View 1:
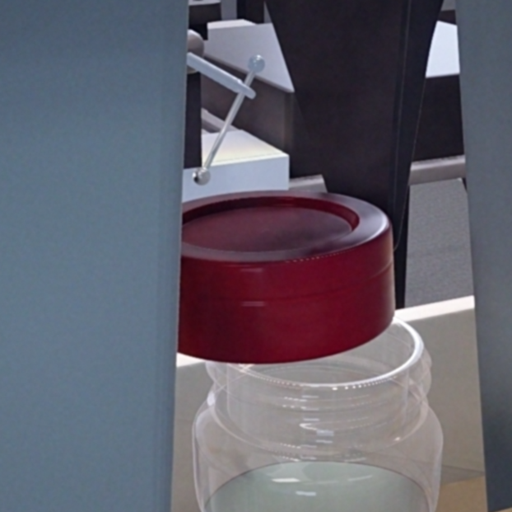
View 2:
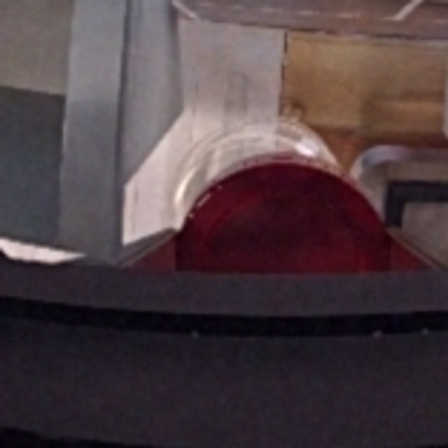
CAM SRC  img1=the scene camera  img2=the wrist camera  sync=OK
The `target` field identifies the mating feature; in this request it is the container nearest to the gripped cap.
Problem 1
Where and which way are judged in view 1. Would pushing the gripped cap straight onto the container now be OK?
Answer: No. Tilt the gripped cap's back end 2° right, pivoting on its leading end. Move the gripped cap 9 mm right and 2 mm closer to the camera. Then push it straight on.
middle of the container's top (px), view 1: [318, 340]
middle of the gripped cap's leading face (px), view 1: [267, 313]
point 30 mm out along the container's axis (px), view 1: [321, 176]
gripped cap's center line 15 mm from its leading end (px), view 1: [263, 232]
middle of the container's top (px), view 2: [253, 217]
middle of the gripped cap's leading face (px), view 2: [283, 247]
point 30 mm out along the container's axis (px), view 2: [243, 239]
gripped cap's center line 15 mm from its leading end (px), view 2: [282, 264]
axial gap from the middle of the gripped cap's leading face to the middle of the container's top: 4 mm
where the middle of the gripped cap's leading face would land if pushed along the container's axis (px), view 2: [283, 244]
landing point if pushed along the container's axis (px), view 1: [267, 334]

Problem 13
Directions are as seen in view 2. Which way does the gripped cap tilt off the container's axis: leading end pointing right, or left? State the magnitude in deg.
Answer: left, 1°

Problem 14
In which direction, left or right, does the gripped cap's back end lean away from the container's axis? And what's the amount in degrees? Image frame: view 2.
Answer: right, 1°
